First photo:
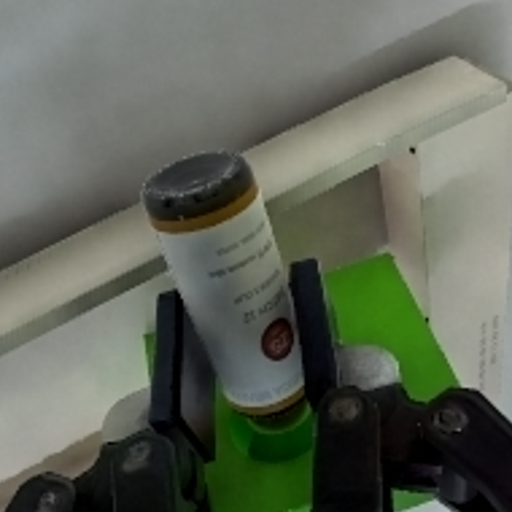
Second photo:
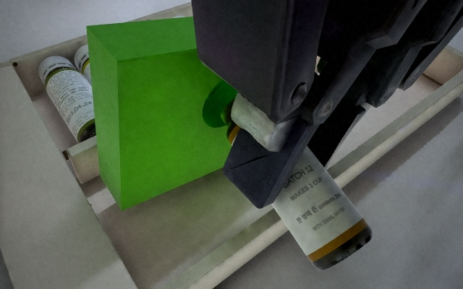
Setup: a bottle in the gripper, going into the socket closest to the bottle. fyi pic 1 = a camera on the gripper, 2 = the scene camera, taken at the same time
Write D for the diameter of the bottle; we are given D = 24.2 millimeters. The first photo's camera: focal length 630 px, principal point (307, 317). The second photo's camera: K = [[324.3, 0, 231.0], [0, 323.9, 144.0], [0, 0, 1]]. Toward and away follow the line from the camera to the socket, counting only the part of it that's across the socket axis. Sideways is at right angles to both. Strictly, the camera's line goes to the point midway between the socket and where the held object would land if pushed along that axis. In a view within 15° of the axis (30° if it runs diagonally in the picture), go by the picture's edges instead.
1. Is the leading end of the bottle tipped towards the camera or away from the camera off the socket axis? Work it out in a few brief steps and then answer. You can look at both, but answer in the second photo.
If it were straight, the bottle would be seen about 57° from end-on
It's seen about 65° from end-on
Its tail end leans 65 - 57 = 8° away from the camera, so its leading end points towards the camera
Answer: towards
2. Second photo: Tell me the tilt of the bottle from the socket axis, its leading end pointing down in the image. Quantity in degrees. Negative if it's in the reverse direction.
-11
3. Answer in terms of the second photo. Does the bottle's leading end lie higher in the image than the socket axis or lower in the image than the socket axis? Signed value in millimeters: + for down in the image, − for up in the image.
-1.2
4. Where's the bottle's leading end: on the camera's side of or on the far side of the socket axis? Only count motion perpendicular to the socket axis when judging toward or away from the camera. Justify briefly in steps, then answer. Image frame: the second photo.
The second photo: leading end at (239, 106), socket at (229, 101)
The first photo: leading end at (279, 408), socket at (278, 415)
Let g be the gap along the axis, d the offset away from the second photo's camera, and s the offset downward in the second photo
s ≈ -1.2 mm
In the second photo it looks 4.4 mm out along the axis: 0.82 g + 0.58 d = 4.4
In the first photo it looks 0.9 mm across the axis (right is positive): -0.65 d + 0.76 s = 0.9
Solving: g = 7.3 mm, d = -2.8 mm
Answer: camera's side
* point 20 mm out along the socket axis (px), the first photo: (261, 376)
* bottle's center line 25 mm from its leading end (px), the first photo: (253, 338)
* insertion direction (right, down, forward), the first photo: [0.19, 0.62, 0.76]
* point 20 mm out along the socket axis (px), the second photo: (259, 128)
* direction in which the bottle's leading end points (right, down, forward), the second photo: [-0.53, -0.78, 0.34]
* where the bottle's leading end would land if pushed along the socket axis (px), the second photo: (228, 96)
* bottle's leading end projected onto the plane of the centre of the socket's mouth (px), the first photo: (285, 422)
